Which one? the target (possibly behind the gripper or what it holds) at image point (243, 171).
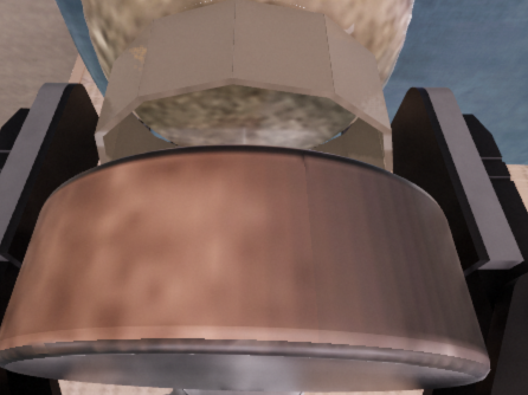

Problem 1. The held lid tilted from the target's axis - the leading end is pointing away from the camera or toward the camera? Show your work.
If it were straight, the held lid would be seen about 74° from end-on
It's seen about 71° from end-on
Its tail end leans 74 - 71 = 3° toward the camera, so its leading end points away from the camera
Final answer: Away
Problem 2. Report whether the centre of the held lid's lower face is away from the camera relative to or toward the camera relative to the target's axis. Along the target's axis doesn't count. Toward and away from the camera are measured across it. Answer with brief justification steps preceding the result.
Leading end at (242, 242), target at (243, 171)
Gap along the axis ≈ 15.2 mm
Pushed straight on, it lands at (243, 164)
Its miss has a component of 6.6 px toward the camera
Scale that way ≈ 2.25 px/mm
Offset = 6.6 / 2.25 = 2.9 mm
Final answer: Toward
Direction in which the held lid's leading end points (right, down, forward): [0.02, -0.80, 0.60]
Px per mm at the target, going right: 4.9
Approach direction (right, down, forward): [0.03, -0.83, 0.55]
